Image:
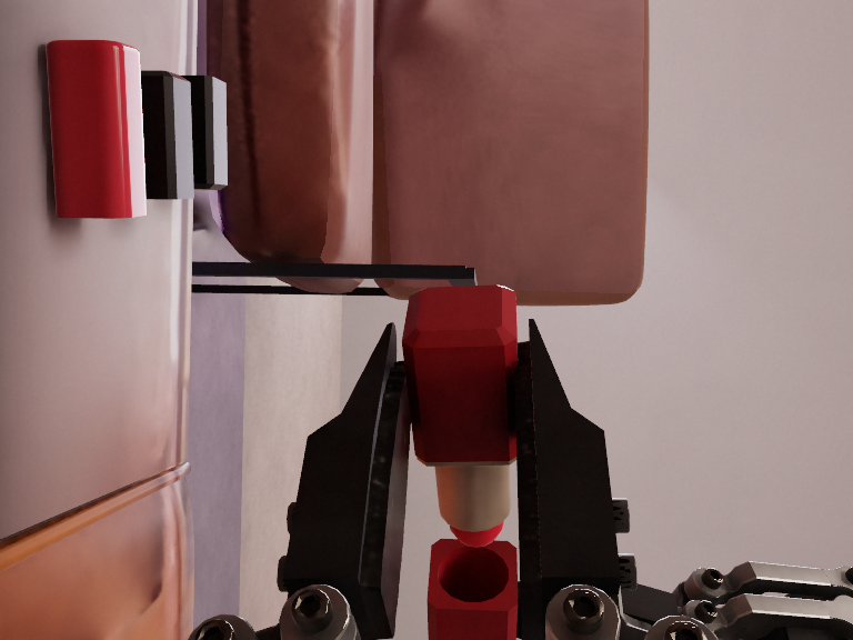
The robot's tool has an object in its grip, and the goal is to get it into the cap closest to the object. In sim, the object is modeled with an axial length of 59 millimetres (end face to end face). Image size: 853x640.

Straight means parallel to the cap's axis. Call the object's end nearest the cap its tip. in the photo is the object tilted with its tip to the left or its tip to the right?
right

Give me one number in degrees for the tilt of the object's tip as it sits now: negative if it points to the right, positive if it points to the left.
-4°

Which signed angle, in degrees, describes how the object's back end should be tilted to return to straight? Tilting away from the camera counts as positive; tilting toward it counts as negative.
-2°

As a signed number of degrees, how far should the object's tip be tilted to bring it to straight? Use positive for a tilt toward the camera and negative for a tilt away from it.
-2°

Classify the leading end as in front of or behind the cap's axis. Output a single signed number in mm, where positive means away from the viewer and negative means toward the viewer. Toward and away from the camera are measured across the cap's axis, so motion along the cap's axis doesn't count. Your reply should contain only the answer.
-4.4

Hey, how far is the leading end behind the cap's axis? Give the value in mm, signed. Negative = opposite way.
-4.4
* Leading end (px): x=477, y=537
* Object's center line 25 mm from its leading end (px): x=470, y=449
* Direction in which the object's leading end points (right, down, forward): [0.08, 0.84, 0.53]
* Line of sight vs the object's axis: 44 deg
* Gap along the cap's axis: 17.1 mm
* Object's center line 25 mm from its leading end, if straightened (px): x=478, y=452
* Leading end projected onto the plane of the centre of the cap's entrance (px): x=476, y=588
